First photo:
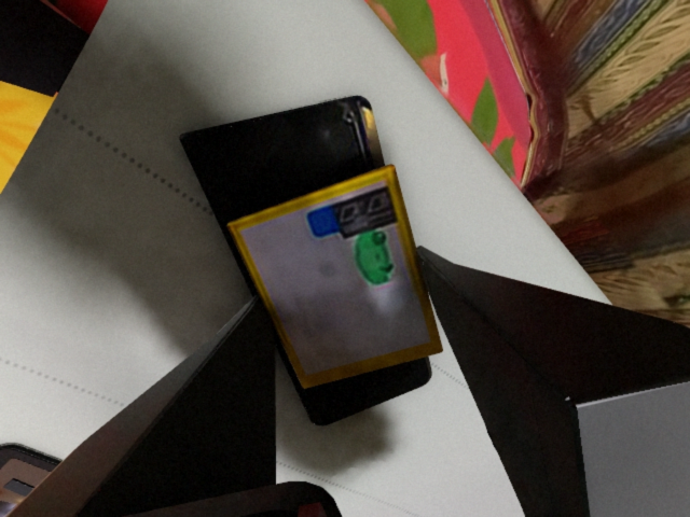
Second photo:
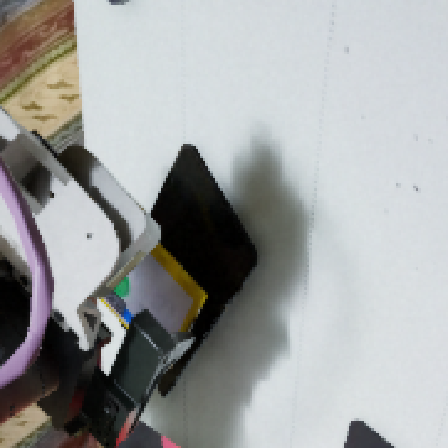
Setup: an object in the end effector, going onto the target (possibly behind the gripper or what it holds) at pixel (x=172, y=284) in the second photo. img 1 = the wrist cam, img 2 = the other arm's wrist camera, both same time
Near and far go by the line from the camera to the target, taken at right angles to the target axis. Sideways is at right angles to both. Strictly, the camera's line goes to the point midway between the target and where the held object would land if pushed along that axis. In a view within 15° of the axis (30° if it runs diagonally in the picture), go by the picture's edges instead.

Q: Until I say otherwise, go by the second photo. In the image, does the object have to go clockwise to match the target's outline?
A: Yes.

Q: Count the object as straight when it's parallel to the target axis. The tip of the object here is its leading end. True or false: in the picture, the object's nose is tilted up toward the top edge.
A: True

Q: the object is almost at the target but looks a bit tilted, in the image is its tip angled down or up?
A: its tip is angled up.

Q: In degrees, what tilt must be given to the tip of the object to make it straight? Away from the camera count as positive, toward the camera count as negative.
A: -2°

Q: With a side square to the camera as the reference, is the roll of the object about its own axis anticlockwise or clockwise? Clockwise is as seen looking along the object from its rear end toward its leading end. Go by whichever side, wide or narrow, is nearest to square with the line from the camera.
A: anticlockwise

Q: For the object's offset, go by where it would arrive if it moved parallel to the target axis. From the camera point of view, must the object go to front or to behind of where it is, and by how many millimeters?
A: To front, 5.5 mm

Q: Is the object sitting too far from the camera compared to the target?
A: Yes

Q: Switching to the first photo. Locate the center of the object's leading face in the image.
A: [342, 287]

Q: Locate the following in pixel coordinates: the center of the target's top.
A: [336, 288]

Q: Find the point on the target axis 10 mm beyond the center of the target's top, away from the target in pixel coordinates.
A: [340, 297]

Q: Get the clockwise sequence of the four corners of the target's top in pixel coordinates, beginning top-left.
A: [176, 136], [367, 81], [435, 382], [314, 432]

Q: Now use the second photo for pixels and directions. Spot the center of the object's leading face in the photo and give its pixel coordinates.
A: [149, 291]

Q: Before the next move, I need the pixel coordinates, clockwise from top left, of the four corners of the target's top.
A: [184, 135], [258, 260], [163, 399], [105, 303]

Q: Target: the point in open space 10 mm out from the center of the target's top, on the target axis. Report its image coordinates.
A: [157, 288]

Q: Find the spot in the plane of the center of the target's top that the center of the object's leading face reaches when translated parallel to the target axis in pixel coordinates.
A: [167, 286]

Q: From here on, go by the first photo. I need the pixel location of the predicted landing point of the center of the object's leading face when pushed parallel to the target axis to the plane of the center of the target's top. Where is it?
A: [337, 276]

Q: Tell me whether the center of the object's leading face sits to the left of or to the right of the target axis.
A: right

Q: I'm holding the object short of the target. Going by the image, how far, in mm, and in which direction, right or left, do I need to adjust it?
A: 2.6 mm, left
